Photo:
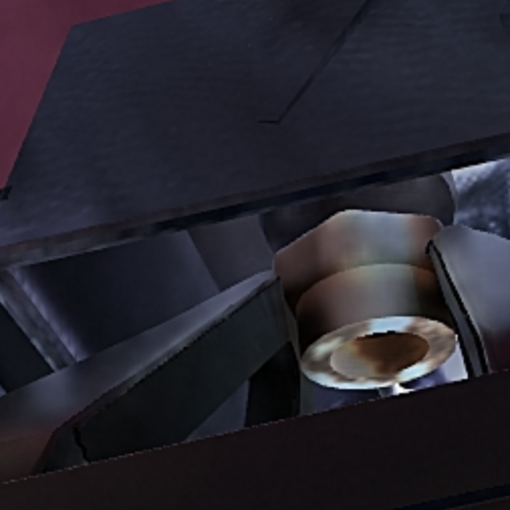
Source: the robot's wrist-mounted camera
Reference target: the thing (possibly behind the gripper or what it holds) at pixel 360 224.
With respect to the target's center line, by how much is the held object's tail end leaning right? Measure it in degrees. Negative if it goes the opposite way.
2
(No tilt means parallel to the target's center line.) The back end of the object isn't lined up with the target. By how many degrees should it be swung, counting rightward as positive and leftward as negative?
-2°
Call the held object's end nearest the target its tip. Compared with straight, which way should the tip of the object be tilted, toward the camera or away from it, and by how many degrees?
Away from the camera, 15°
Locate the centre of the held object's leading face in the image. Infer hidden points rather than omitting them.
(363, 257)
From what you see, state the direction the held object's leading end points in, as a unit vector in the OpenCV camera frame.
[-0.16, -0.79, 0.59]
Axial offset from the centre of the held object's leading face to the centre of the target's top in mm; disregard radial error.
7.1 mm
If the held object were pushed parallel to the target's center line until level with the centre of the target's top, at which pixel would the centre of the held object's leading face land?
(360, 226)
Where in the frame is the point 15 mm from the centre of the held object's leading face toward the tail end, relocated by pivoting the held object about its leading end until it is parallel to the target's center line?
(372, 333)
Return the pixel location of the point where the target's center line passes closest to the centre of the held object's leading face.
(364, 255)
